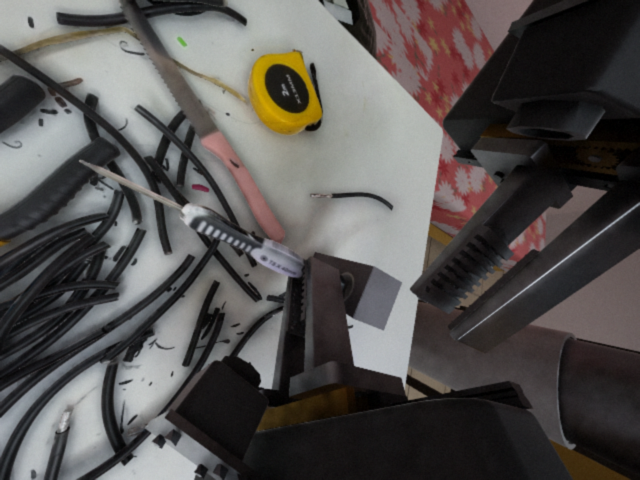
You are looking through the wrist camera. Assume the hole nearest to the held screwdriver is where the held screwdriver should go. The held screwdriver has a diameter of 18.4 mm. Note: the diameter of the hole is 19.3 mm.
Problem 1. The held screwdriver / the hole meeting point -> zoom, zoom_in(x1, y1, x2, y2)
zoom_in(250, 220, 380, 350)
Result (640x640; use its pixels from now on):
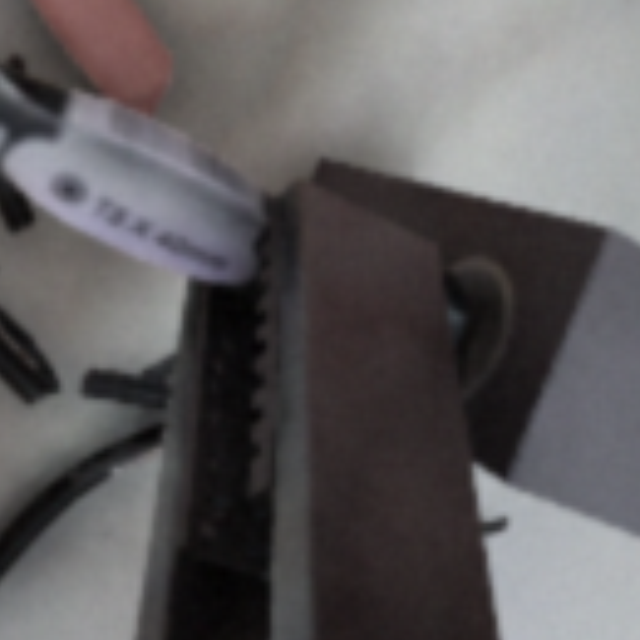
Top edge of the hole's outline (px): [483, 269]
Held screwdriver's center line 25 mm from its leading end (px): [289, 262]
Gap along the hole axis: 5 mm
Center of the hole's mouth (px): [456, 330]
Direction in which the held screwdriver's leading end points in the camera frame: [0.78, 0.46, 0.42]
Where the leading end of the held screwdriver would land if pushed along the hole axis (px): [457, 344]

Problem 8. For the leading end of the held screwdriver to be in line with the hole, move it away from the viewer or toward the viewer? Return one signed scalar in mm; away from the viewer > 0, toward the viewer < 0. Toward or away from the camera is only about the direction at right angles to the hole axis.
2
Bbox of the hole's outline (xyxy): [412, 268, 504, 395]
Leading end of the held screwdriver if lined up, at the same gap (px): [429, 317]

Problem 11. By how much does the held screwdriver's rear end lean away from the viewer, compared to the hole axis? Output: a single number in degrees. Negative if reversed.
1

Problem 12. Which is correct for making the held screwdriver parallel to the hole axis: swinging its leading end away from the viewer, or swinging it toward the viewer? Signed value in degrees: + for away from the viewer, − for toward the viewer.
1
